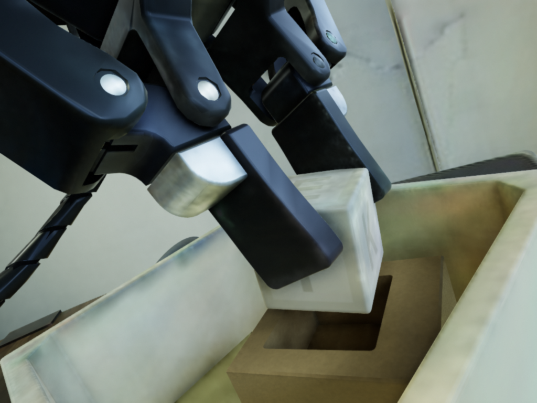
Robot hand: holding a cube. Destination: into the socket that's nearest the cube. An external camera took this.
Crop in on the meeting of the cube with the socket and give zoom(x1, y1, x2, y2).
zoom(190, 113, 480, 403)
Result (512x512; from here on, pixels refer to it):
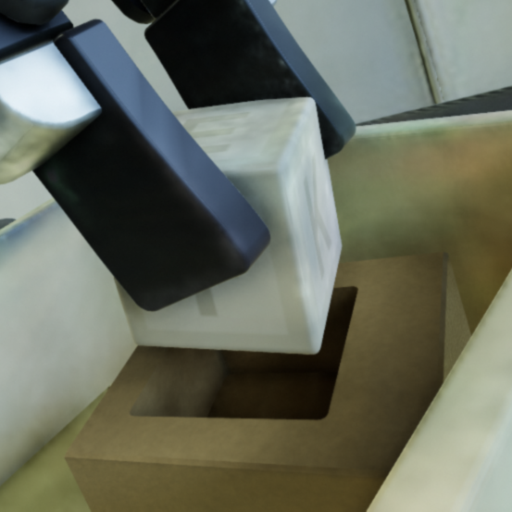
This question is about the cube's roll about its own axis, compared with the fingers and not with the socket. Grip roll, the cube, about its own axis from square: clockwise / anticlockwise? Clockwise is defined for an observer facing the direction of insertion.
Anticlockwise
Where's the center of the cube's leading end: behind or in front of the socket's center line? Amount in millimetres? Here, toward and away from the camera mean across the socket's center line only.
Behind, 6 mm
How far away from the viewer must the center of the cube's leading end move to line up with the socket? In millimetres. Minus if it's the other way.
-6
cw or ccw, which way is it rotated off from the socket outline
ccw
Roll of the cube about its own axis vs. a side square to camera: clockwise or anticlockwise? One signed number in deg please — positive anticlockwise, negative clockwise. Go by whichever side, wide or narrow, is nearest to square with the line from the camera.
-21
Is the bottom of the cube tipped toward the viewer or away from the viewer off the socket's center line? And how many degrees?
Away, 5 degrees
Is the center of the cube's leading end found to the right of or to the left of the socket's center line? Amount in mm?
Right, 2 mm
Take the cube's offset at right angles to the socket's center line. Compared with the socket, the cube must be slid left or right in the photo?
Left
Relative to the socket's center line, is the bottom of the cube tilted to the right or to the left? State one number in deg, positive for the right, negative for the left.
-6
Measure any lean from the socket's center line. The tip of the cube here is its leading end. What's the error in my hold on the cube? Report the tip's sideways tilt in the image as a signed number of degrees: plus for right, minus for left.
-6°
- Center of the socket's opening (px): (248, 347)
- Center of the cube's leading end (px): (243, 295)
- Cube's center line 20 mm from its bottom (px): (219, 191)
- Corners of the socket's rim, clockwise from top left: (196, 300), (359, 285), (326, 420), (126, 416)
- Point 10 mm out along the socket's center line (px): (228, 296)
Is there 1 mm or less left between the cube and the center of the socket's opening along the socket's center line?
No
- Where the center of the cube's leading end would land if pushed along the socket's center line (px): (254, 325)
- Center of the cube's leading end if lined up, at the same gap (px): (236, 316)
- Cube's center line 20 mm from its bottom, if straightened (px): (204, 191)
